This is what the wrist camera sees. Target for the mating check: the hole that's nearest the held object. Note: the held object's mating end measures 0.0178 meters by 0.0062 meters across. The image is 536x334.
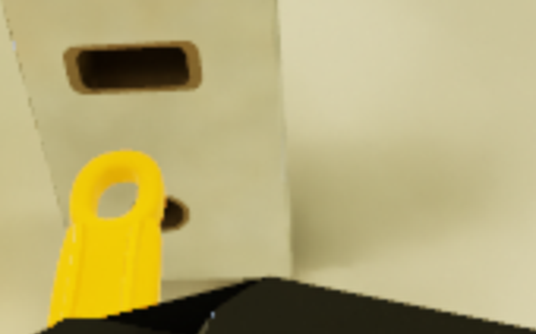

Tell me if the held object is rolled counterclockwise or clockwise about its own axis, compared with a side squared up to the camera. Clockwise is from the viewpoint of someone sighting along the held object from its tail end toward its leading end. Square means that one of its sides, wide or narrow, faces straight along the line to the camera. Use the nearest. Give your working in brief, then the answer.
Across its leading end, its midline runs from (98, 161) to (147, 156)
Square to the camera, that would run from (98, 155) to (147, 162)
So it's rolled about 17° counterclockwise
Answer: Counterclockwise

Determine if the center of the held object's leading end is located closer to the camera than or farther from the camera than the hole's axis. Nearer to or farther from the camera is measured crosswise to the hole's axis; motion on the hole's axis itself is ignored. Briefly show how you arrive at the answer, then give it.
Leading end at (122, 158), hole at (133, 68)
Gap along the axis ≈ 21.1 mm
Pushed straight in, it lands at (131, 84)
Its miss has a component of 15.6 px farther from the camera
Scale that way ≈ 3.45 px/mm
Offset = 15.6 / 3.45 = 4.5 mm
Answer: Farther

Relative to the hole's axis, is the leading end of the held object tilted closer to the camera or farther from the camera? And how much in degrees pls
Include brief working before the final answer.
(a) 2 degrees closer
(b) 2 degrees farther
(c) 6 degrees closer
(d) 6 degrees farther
If it were straight, the held object would be seen about 48° from end-on
It's seen about 42° from end-on
Its tail end leans 48 - 42 = 6° closer to the camera, so its leading end points farther from the camera
Answer: d
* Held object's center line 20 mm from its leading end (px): (113, 230)
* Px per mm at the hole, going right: 4.8
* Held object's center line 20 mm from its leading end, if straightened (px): (113, 238)
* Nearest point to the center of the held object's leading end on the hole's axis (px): (124, 143)
